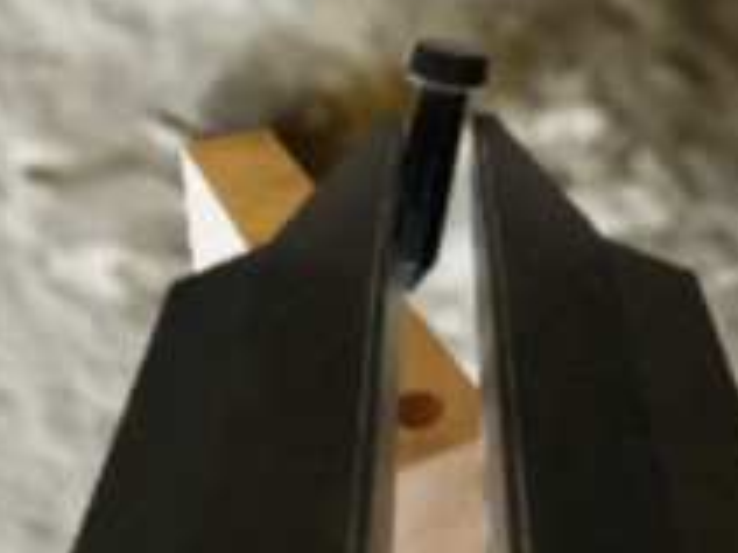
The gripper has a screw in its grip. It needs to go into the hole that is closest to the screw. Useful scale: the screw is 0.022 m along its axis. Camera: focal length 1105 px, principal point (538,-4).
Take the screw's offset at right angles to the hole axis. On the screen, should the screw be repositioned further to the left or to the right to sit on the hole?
It should be repositioned further to the right.
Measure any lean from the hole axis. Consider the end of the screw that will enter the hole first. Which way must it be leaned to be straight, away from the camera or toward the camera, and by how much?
Away from the camera, 12.0°
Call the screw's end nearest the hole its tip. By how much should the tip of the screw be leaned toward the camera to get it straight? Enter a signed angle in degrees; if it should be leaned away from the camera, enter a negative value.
-12.0°
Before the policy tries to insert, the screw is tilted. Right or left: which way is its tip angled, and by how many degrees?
Left, 11.6 degrees
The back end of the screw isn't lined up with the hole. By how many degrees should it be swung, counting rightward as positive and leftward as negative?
-11.6°
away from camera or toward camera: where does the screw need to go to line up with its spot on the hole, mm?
away from camera, 4.7 mm
